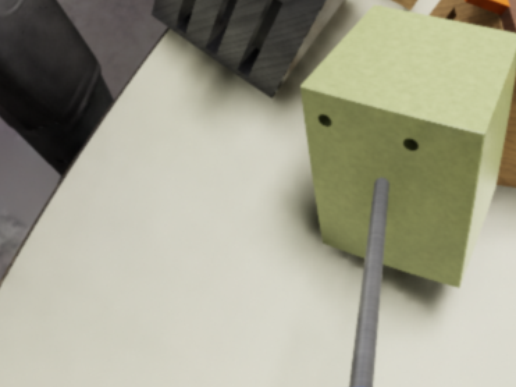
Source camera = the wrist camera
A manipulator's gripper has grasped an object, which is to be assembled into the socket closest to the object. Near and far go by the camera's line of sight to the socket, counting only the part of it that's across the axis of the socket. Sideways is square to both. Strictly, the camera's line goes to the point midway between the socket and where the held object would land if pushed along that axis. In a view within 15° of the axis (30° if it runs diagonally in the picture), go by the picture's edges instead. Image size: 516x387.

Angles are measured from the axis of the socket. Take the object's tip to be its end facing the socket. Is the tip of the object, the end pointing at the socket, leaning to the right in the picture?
No

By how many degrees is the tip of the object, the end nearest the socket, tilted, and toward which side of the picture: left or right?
13° to the left

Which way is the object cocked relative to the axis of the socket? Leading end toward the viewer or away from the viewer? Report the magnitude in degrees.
Away, 20 degrees

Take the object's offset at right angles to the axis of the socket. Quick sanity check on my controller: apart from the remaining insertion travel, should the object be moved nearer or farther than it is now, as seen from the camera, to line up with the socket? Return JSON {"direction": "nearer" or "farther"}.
{"direction": "nearer"}

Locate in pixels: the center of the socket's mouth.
(410, 144)

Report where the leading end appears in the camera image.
(382, 180)

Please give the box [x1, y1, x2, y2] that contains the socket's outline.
[403, 138, 418, 150]

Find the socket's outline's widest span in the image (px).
16 px

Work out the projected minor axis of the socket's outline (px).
11 px

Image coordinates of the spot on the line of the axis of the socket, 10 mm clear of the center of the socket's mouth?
(399, 165)

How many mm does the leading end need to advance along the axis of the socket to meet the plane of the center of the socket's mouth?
16 mm

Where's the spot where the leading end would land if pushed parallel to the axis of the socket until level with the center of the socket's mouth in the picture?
(401, 146)

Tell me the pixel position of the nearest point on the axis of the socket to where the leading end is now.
(391, 179)

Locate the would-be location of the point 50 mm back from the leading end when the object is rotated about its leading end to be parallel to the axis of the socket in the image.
(301, 317)

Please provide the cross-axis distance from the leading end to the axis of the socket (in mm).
4 mm
